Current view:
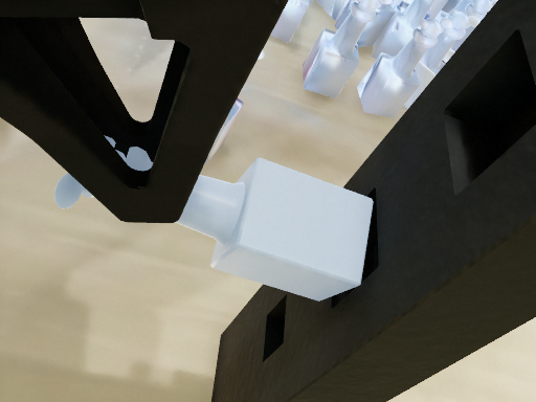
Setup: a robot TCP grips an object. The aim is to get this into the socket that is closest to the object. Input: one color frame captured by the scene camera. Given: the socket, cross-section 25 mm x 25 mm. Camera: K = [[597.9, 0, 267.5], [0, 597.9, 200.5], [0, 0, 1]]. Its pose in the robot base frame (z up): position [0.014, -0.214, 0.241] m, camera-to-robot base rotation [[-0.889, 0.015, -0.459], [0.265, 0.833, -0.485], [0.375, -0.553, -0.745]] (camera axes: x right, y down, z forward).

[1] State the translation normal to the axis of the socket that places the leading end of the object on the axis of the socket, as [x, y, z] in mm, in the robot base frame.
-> [-0.1, -0.2, 2.1]
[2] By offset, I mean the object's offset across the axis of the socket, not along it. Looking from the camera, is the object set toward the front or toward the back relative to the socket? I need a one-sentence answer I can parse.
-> It is set toward the back.
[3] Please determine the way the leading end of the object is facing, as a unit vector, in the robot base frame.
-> [-0.92, 0.39, -0.01]
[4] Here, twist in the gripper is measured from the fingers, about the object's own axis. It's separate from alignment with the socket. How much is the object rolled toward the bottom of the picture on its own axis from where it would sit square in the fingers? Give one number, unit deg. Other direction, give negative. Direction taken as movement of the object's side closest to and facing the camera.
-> 23
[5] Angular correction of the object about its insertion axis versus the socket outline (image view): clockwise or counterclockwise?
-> counterclockwise
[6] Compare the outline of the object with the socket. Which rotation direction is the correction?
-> Counterclockwise
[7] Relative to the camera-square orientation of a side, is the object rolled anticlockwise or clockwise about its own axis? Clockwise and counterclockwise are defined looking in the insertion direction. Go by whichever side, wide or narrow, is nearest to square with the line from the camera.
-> Anticlockwise
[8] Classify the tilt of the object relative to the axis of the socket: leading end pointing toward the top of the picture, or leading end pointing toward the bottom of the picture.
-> Down
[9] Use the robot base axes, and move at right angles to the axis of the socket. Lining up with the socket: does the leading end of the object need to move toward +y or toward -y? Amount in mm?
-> 0.2 mm -y
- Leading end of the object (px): x=346, y=252
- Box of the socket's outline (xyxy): [331, 186, 378, 309]
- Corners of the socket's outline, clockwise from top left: x=375, y=186, x=378, y=266, x=331, y=309, x=332, y=234
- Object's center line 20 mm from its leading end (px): x=278, y=229
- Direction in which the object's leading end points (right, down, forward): [0.92, 0.32, 0.24]
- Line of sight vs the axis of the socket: 67°
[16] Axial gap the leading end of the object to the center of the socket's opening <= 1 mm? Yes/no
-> Yes
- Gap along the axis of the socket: 0.9 mm
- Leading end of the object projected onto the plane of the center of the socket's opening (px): x=349, y=253
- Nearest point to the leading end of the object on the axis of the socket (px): x=350, y=247
